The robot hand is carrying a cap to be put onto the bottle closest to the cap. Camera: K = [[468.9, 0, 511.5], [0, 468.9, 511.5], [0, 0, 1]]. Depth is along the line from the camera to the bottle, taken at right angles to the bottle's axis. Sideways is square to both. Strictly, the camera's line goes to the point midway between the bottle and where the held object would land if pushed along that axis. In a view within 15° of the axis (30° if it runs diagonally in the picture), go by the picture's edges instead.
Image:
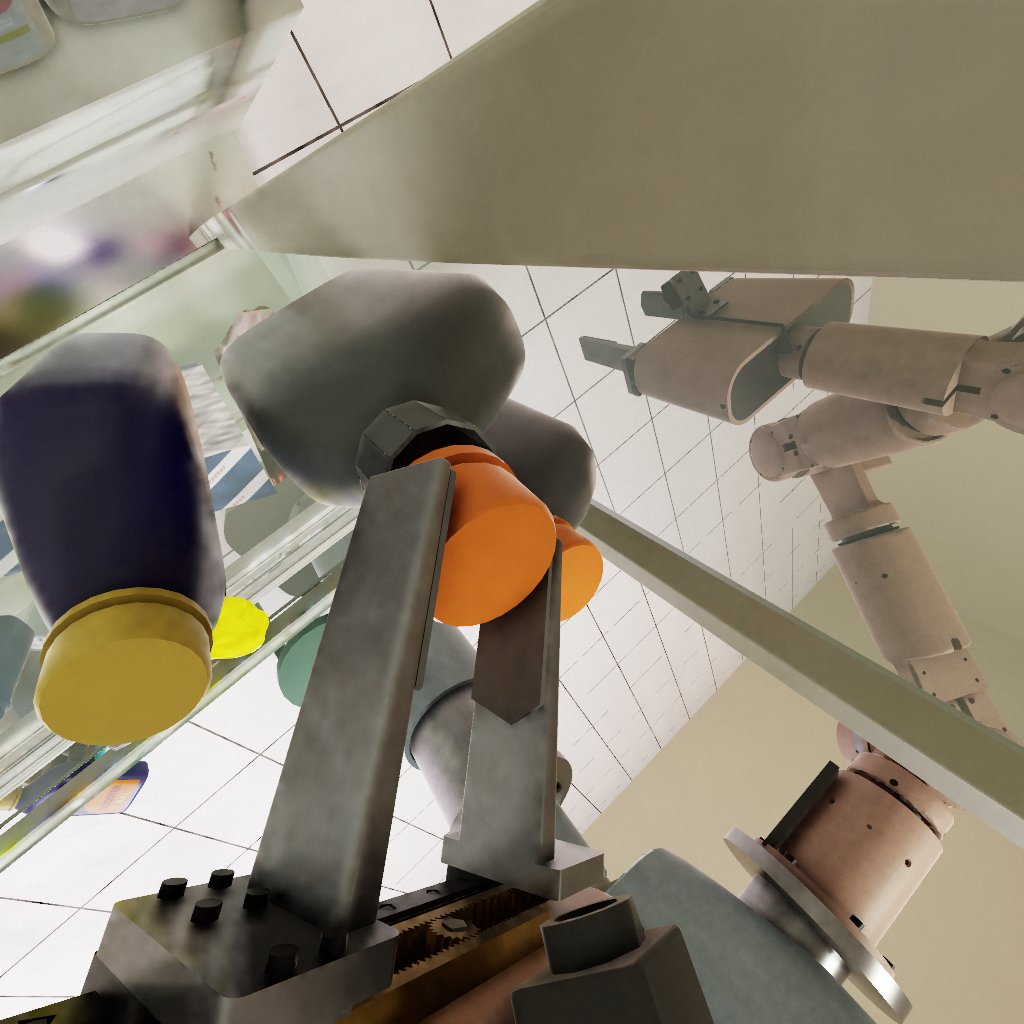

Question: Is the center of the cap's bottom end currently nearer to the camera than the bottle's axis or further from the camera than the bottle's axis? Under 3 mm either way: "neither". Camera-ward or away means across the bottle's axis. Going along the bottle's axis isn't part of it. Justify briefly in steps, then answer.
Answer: Leading end at (448, 513), bottle at (444, 484)
Gap along the axis ≈ 5.2 mm
Pushed straight on, it lands at (441, 506)
Its miss has a component of 12.2 px further from the camera
Scale that way ≈ 2.68 px/mm
Offset = 12.2 / 2.68 = 4.6 mm
Answer: Further
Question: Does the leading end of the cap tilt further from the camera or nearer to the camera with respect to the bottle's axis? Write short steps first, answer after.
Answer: Leading end at (448, 513)
20 mm back along its center line: (480, 551)
If it were straight, that would be at (480, 542)
The difference has a component of 5.8 px further from the camera
At about 2.7 px/mm, that's 5.8 / 2.7 = 2.1 mm
Its rear end leans asin(2.1 / 20) = 6° that way, so its leading end points nearer to the camera
Answer: Nearer
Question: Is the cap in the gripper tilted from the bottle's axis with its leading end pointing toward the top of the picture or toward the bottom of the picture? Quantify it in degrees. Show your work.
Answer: Leading end at (448, 513)
20 mm back along its center line: (480, 551)
If it were straight, that would be at (480, 542)
The difference has a component of 7.2 px toward the bottom of the picture
At about 3.65 px/mm, that's 7.2 / 3.65 = 2.0 mm
Its rear end leans asin(2.0 / 20) = 6° that way, so its leading end points toward the top of the picture
Answer: Up, 6°
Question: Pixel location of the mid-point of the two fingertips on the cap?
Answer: (475, 514)
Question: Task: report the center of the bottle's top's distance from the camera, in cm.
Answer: 14.6 cm
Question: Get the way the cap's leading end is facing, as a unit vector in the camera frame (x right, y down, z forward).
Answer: [-0.53, -0.52, 0.67]
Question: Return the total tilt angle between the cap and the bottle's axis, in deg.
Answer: 8°
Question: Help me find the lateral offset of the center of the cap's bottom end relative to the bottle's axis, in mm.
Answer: 7.5 mm
